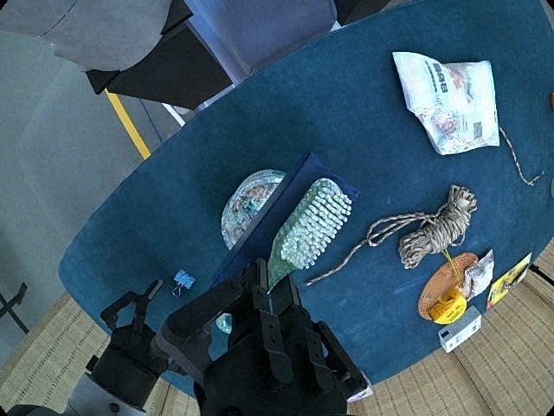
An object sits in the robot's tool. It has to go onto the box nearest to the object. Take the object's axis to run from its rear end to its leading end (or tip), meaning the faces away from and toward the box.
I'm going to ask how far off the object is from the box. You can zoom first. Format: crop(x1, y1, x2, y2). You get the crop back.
crop(180, 40, 510, 370)
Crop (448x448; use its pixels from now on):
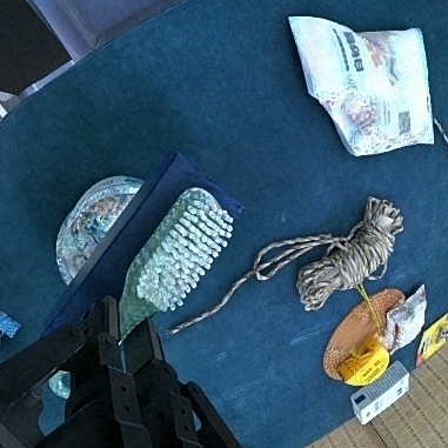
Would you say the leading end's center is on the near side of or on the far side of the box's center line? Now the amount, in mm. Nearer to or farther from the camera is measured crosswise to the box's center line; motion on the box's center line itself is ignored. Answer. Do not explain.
10.4 mm to the far side
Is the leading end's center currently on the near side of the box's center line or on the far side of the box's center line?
far side
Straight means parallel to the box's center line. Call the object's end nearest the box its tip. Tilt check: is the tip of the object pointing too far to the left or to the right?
left
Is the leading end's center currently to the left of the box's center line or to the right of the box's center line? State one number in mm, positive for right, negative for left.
-2.9
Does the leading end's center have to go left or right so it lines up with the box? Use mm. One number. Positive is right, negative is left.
+2.9
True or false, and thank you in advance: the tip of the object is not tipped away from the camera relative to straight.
False
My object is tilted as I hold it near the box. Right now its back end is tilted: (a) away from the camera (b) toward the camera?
b
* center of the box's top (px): [133, 284]
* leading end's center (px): [129, 310]
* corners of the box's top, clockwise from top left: [177, 152], [247, 208], [100, 376], [36, 342]
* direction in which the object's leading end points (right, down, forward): [-0.10, -0.25, 0.96]
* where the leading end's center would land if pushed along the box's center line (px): [128, 298]
